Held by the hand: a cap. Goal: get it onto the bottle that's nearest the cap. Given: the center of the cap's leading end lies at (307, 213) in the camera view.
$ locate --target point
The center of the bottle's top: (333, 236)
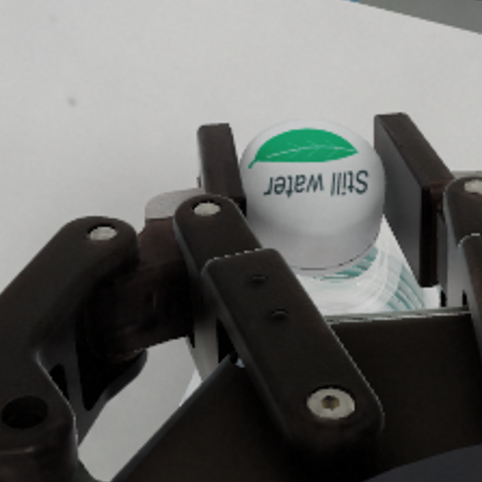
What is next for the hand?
Tilt the cap's back end 6.8° left and 14.0° closer to the camera, pivoting on its bottom. Shift the cap 5 mm right and 2 mm closer to the camera. Then guide it straight on.
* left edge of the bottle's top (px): (277, 239)
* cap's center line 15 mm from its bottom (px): (311, 173)
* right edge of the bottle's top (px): (389, 232)
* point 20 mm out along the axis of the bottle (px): (331, 205)
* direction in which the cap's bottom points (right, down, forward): [0.06, 0.68, 0.73]
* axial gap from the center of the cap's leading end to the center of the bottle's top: 10 mm
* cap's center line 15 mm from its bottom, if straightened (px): (304, 189)
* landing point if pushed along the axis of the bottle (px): (309, 228)
